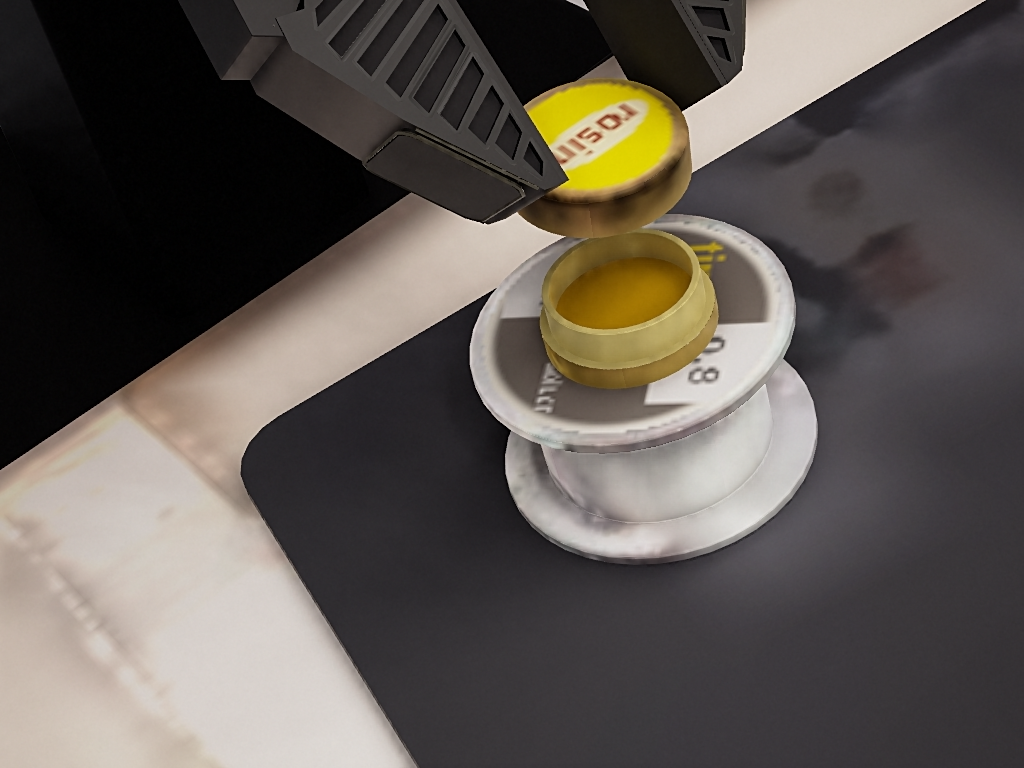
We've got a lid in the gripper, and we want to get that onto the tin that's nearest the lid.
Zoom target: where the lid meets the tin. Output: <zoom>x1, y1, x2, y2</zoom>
<zoom>410, 70, 780, 440</zoom>
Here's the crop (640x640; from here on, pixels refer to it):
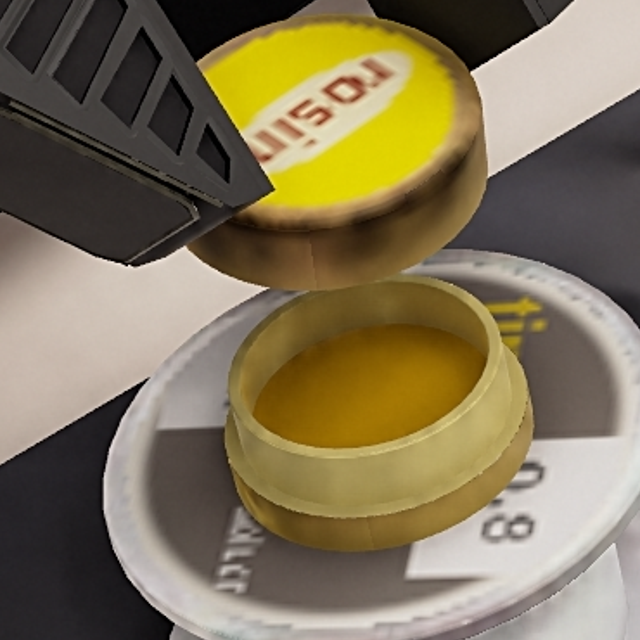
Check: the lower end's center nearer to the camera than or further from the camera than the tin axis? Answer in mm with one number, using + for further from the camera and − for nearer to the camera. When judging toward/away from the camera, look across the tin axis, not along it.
0
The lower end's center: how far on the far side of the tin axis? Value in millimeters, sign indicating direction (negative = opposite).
0
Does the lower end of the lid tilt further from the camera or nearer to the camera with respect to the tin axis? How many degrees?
4.7° further
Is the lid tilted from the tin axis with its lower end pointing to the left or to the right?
left
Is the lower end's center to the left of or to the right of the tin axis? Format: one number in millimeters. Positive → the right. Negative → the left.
1
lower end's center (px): [325, 178]
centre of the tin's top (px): [363, 362]
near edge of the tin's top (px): [384, 451]
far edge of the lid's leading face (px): [302, 76]
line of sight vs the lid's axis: 48.8°
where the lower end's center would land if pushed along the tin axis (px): [367, 357]
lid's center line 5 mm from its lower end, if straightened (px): [315, 135]
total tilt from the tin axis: 6.2°
